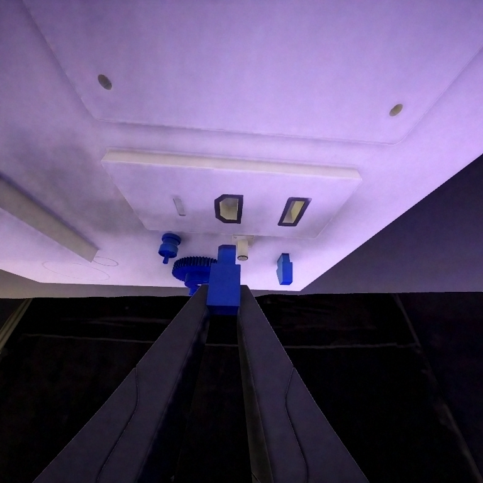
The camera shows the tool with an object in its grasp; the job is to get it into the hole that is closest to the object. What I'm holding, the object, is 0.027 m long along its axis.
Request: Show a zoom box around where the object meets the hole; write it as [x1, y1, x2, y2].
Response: [150, 180, 330, 360]
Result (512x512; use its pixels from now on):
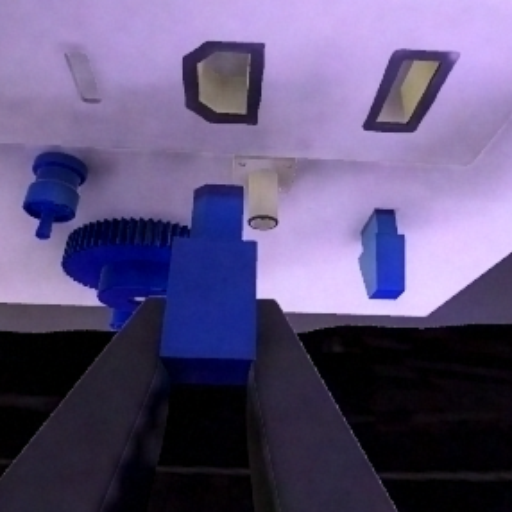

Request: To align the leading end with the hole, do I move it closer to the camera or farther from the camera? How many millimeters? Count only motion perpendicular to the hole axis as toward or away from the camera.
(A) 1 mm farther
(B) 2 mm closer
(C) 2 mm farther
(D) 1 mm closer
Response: B

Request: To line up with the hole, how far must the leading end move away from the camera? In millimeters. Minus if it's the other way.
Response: -2

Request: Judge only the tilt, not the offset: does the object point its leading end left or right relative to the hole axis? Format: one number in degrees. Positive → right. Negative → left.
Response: -0.2
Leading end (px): (218,208)
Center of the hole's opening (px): (223,86)
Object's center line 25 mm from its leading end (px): (208,360)
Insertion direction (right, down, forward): [0.01, -0.85, 0.53]
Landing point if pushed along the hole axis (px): (225,93)
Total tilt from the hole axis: 0.2 degrees
